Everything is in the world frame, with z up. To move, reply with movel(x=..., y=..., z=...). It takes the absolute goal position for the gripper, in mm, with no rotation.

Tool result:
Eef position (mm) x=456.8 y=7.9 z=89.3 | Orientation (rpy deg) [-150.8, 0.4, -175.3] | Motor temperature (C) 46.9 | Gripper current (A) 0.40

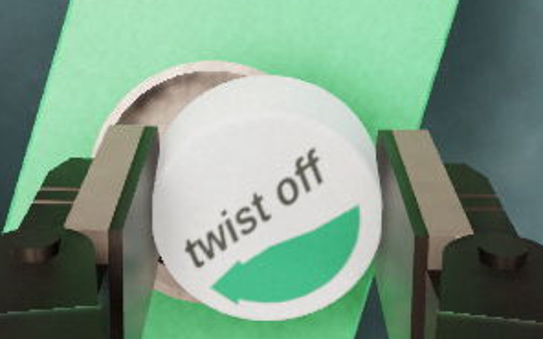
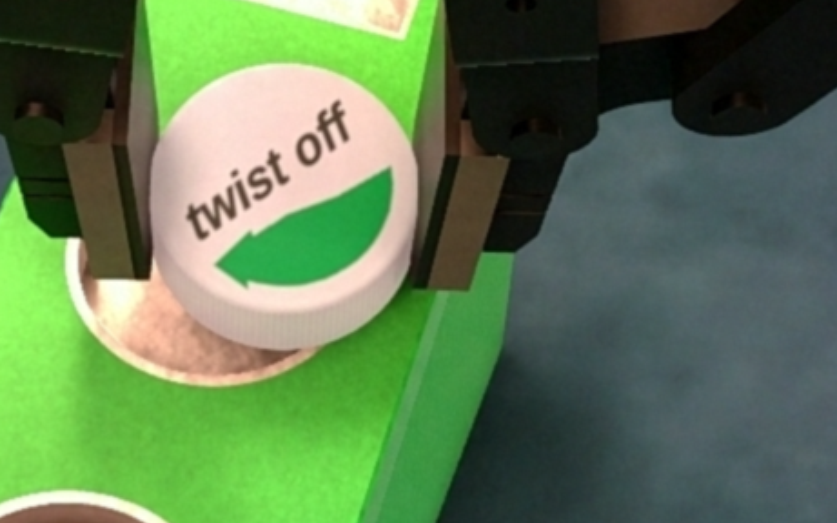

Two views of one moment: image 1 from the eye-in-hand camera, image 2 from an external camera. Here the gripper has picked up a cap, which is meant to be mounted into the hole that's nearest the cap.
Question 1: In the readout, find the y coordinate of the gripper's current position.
7.9 mm
